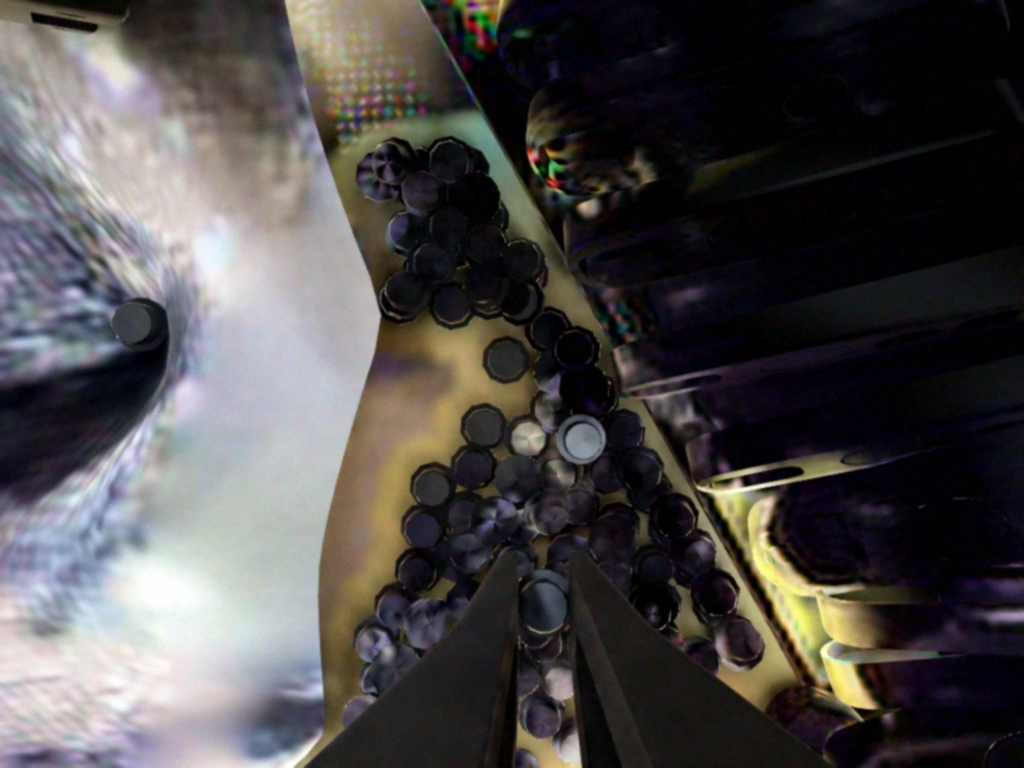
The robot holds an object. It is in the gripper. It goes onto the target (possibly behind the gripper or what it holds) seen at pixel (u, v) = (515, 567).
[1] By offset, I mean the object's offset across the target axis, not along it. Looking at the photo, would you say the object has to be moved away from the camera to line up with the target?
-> Yes
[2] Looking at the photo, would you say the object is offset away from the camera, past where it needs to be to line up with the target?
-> No
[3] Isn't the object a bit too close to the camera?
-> Yes
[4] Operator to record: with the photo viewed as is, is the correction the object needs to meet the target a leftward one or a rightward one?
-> Leftward
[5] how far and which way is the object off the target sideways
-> 4.9 mm right
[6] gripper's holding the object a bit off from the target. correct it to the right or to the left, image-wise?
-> to the left
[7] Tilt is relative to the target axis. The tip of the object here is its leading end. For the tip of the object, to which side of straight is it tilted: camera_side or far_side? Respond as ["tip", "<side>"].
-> ["tip", "far_side"]
